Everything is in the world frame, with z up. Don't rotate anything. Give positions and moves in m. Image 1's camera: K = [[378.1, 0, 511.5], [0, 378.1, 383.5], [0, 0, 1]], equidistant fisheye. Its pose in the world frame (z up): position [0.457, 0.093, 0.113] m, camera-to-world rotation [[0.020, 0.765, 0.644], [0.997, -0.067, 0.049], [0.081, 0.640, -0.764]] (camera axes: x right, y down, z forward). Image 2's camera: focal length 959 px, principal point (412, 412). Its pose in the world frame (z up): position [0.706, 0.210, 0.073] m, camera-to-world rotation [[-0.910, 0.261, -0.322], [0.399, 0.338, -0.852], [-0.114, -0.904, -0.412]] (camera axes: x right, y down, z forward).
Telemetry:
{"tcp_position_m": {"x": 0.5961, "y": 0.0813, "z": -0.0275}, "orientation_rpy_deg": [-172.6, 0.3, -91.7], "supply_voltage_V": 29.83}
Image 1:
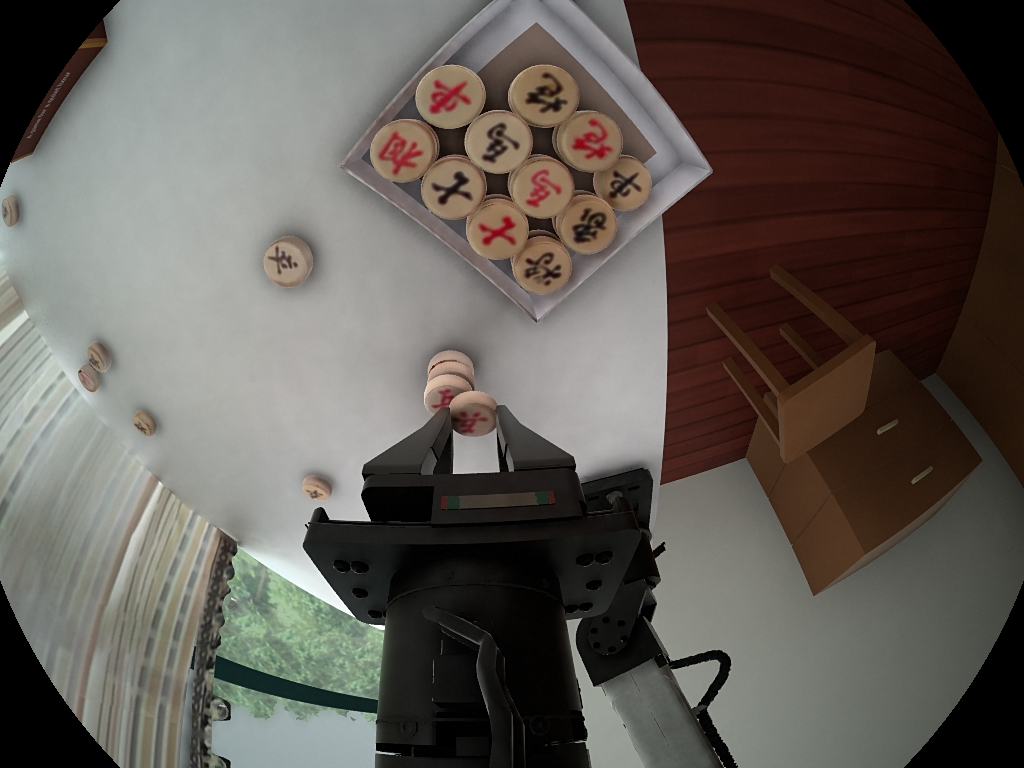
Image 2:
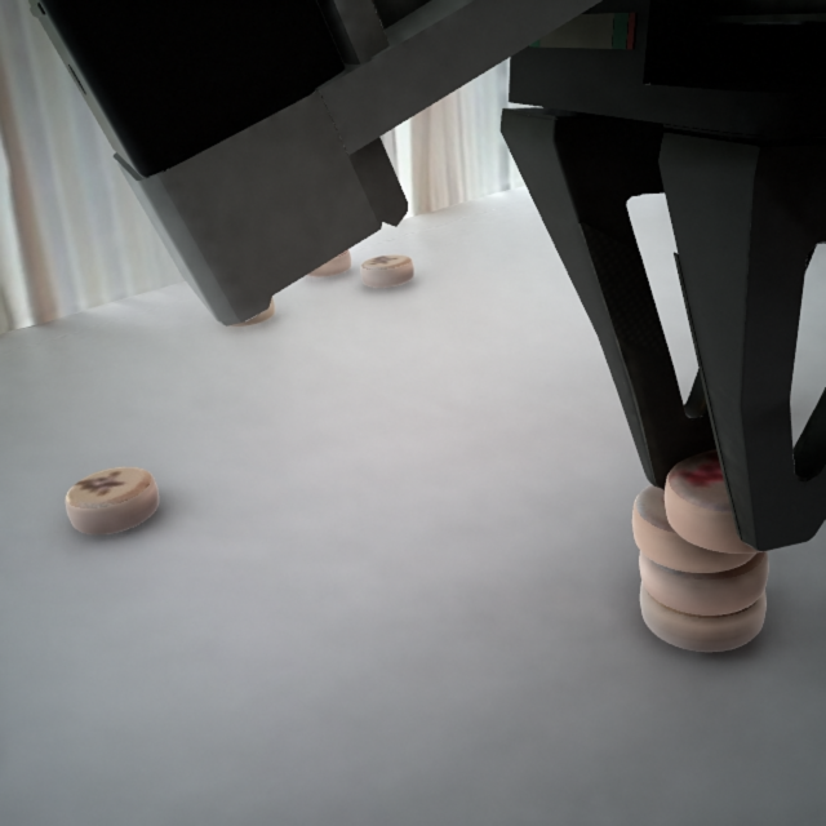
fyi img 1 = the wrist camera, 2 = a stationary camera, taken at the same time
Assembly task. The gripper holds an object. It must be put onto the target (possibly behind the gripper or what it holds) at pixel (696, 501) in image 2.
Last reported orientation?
[-172.6, 0.3, -91.7]
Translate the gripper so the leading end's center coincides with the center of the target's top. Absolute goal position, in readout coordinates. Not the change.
{"x": 0.5947, "y": 0.0679, "z": -0.0301}
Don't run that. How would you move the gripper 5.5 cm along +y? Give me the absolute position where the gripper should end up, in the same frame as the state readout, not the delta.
{"x": 0.5961, "y": 0.1363, "z": -0.0275}
